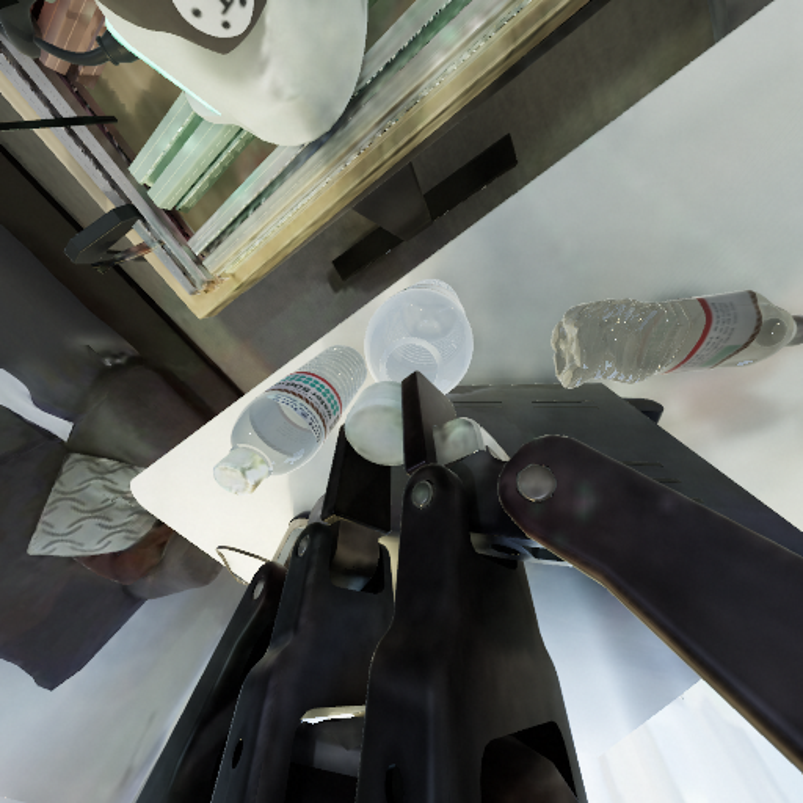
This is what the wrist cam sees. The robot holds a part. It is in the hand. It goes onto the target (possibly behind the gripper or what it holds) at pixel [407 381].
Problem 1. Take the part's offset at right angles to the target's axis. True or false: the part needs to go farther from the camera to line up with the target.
False

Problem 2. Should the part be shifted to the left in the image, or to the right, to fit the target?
It should be shifted to the right.

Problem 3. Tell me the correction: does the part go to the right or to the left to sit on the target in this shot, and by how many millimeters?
To the right, 1.9 millimeters

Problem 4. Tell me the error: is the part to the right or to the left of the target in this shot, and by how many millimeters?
To the left, 1.9 millimeters
